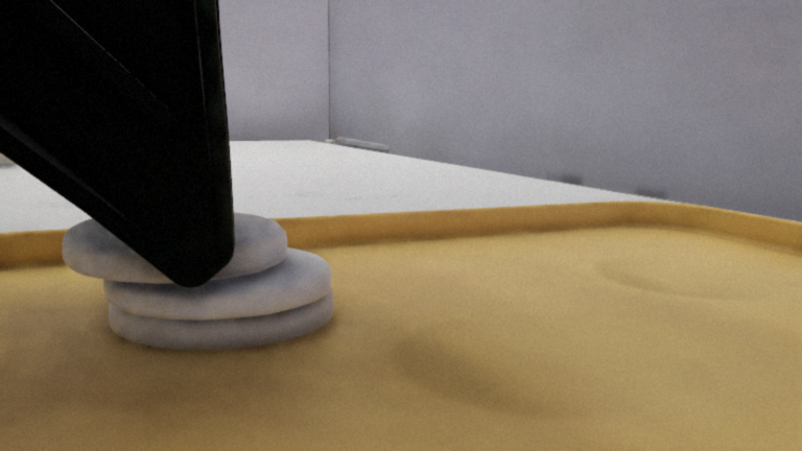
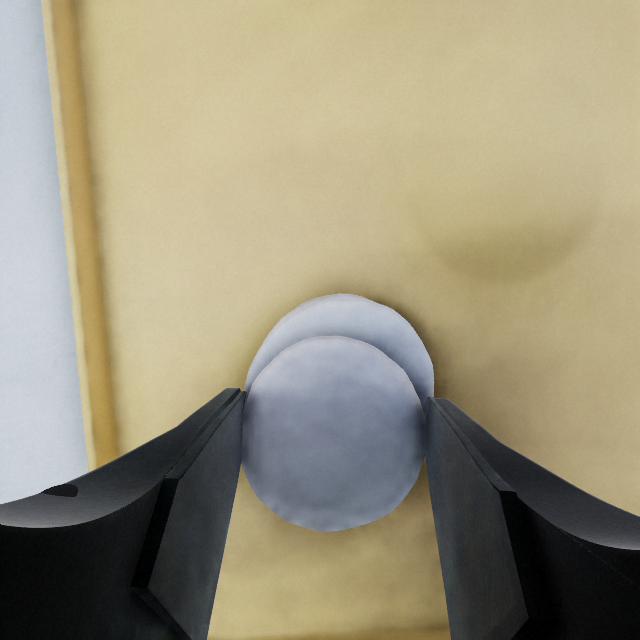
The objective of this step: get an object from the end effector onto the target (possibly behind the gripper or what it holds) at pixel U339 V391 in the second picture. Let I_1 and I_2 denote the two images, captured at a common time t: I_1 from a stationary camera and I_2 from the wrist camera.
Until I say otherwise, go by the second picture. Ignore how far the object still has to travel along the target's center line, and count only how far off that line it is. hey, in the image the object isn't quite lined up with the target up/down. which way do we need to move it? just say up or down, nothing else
up
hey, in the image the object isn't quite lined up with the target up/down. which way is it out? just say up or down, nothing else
down
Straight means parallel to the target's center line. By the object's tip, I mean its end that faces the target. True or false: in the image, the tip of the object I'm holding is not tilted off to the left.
False
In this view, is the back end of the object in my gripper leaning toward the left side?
No
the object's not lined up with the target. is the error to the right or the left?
to the left
